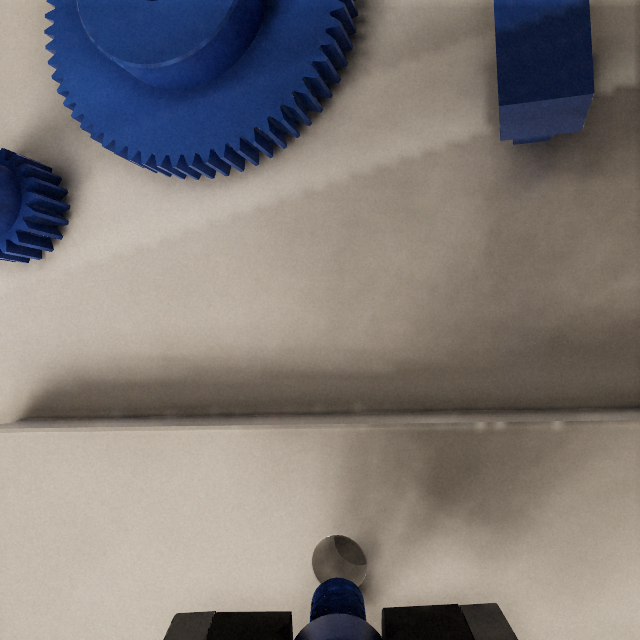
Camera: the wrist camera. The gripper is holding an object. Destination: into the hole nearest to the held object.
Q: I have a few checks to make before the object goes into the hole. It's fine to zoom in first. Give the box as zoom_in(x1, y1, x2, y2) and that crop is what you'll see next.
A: zoom_in(250, 450, 440, 640)
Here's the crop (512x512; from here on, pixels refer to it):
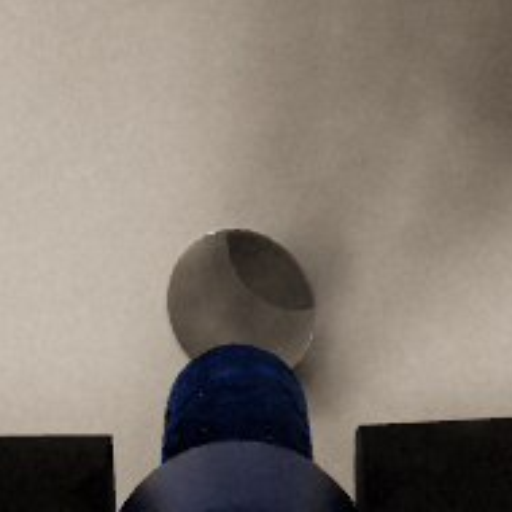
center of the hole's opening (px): (239, 307)
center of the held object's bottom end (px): (236, 412)
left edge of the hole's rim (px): (167, 300)
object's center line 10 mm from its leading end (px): (237, 484)
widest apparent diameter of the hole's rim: 156 px
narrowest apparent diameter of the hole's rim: 141 px
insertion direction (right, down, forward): [0.28, 0.04, 0.96]
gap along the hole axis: 3 mm
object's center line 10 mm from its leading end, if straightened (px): (188, 483)
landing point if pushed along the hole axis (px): (250, 392)
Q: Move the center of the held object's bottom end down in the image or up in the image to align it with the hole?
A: up
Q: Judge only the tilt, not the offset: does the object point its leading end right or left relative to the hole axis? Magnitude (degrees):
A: 15 degrees left
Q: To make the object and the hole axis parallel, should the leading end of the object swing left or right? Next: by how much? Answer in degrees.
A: 15 degrees right
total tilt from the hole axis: 15 degrees
